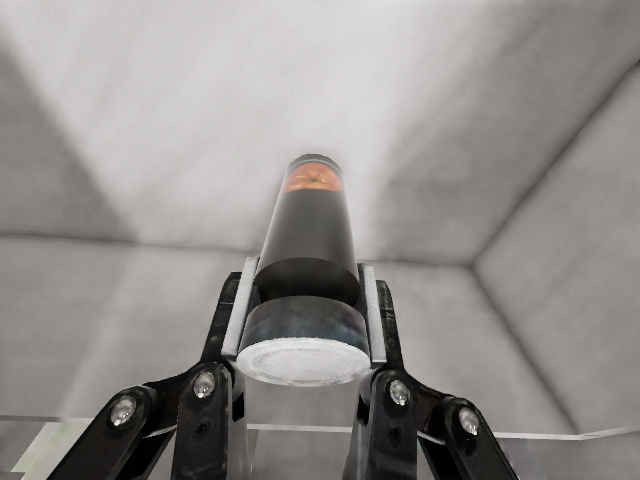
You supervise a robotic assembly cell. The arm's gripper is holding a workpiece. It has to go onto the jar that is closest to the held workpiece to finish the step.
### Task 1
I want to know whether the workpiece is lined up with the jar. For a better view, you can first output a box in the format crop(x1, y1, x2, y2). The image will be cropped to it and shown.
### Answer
crop(190, 170, 410, 390)
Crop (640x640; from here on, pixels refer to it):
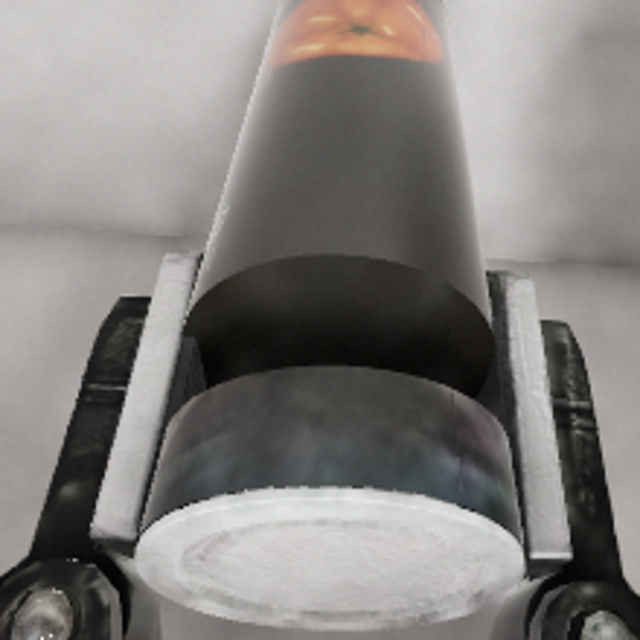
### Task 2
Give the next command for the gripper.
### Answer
Move the workpiece 0.07 cm left and 0.34 cm closer to the camera. Then slide it straight on.
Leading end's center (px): [338, 459]
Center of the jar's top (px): [339, 362]
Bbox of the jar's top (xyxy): [180, 254, 496, 439]
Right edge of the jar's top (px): [495, 371]
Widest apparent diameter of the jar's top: 316 px
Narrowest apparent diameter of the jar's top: 185 px
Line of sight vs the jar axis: 56.0 deg
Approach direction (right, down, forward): [0.02, -0.67, 0.74]
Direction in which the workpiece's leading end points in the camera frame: [0.00, -0.68, 0.73]
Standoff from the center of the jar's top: 1.13 cm
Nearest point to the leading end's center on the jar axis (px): [333, 445]
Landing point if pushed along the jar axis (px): [343, 377]
